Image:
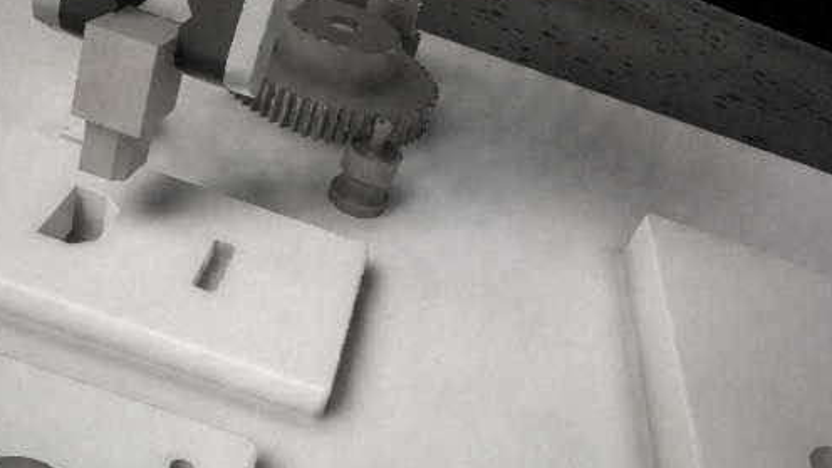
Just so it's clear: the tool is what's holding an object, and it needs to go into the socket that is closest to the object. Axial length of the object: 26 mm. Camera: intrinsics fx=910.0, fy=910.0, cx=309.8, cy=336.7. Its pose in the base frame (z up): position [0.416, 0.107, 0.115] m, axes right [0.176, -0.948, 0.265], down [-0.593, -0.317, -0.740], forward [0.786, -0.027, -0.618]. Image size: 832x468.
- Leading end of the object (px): [115, 163]
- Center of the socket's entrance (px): [82, 216]
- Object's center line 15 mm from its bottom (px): [130, 85]
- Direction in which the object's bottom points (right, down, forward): [-0.28, 0.83, 0.48]
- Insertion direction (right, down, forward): [-0.27, 0.74, 0.62]
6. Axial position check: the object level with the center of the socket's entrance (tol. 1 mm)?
No
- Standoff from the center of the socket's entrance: 0.0109 m
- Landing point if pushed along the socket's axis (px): [107, 212]
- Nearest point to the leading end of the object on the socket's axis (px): [88, 166]
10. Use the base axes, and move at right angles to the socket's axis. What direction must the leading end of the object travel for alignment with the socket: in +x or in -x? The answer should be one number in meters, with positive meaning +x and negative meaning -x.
-0.0039
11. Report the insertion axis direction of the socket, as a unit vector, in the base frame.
[0.00, 0.00, -1.00]
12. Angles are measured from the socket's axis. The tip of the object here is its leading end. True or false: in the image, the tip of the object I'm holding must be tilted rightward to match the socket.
True
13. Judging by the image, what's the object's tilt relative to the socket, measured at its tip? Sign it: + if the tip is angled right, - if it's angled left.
-2.3°
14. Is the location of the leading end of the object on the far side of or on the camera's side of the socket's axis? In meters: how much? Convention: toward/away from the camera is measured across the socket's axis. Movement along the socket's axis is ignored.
0.0027 m to the far side
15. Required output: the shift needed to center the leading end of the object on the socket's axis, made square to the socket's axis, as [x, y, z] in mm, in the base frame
[-3.9, 3.7, 0.0]
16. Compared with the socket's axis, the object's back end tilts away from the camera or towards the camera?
Away
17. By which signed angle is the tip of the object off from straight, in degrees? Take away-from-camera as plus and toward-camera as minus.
-9.1°
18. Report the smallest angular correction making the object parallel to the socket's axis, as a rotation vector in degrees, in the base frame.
[0, -9, 0]
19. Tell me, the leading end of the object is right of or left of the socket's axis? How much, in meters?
0.0046 m right
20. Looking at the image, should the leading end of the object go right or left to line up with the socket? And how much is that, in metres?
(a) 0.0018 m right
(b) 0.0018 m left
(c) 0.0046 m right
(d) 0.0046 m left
d
